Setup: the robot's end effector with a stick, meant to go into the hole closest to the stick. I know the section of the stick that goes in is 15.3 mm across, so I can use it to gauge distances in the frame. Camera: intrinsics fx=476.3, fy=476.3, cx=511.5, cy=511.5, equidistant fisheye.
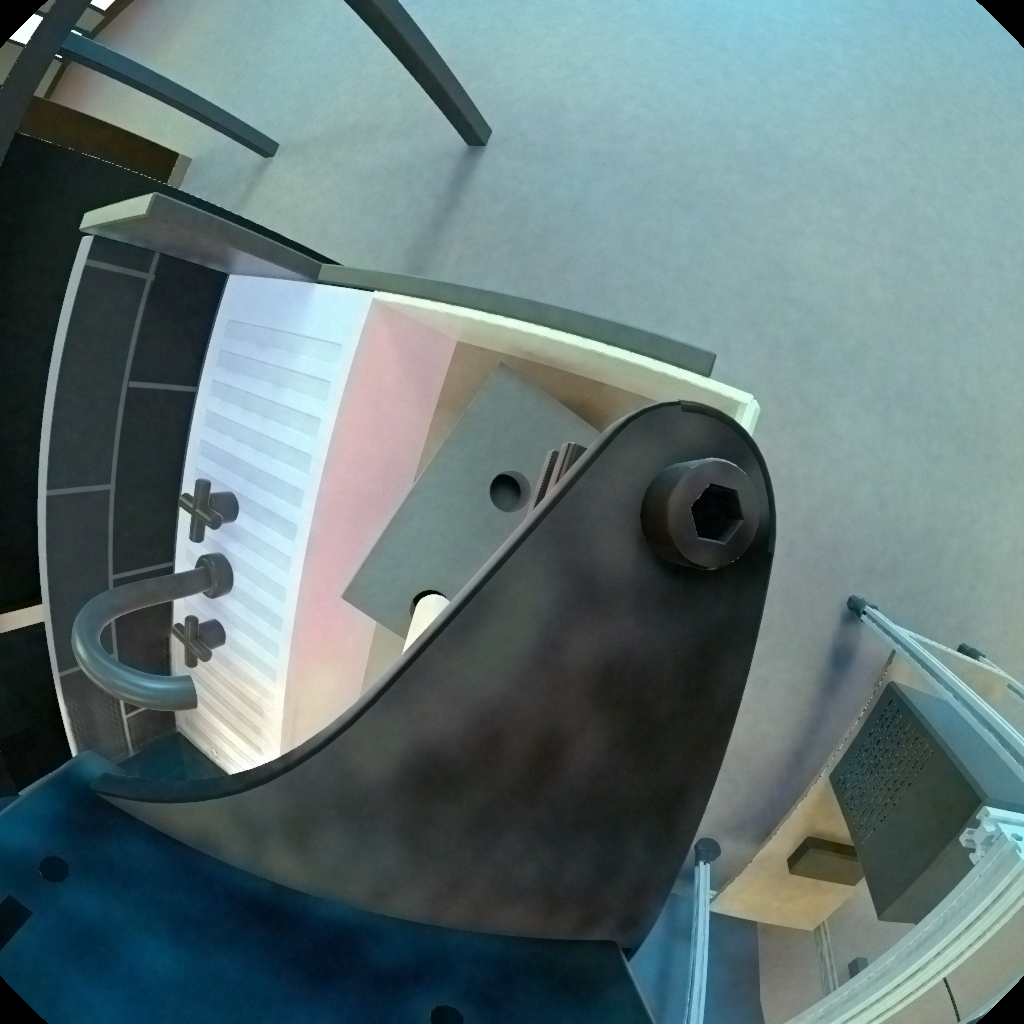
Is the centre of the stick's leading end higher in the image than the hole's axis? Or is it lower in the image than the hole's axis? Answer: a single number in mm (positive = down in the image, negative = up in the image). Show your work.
Leading end at [434, 612], hole at [430, 610]
Gap along the axis ≈ 23.5 mm
Pushed straight in, it lands at [434, 600]
Its miss has a component of 9.6 px up in the image
Scale that way ≈ 2.22 px/mm
Offset = 9.6 / 2.22 = 4.3 mm
Answer: -4.3

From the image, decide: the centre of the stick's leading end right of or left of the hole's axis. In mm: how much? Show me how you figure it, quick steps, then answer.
Leading end at [434, 612], hole at [430, 610]
Gap along the axis ≈ 23.5 mm
Pushed straight in, it lands at [434, 600]
Its miss has a component of 4.6 px right
Scale that way ≈ 2.27 px/mm
Offset = 4.6 / 2.27 = 2.0 mm
Answer: right, 2.0 mm
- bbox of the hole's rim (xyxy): [409, 590, 451, 630]
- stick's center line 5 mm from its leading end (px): [434, 615]
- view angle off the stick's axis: 13°
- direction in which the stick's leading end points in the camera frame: [-0.14, -0.01, 0.99]
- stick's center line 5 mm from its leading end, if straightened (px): [434, 615]
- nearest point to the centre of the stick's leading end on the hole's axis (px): [429, 623]
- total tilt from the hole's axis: 1°
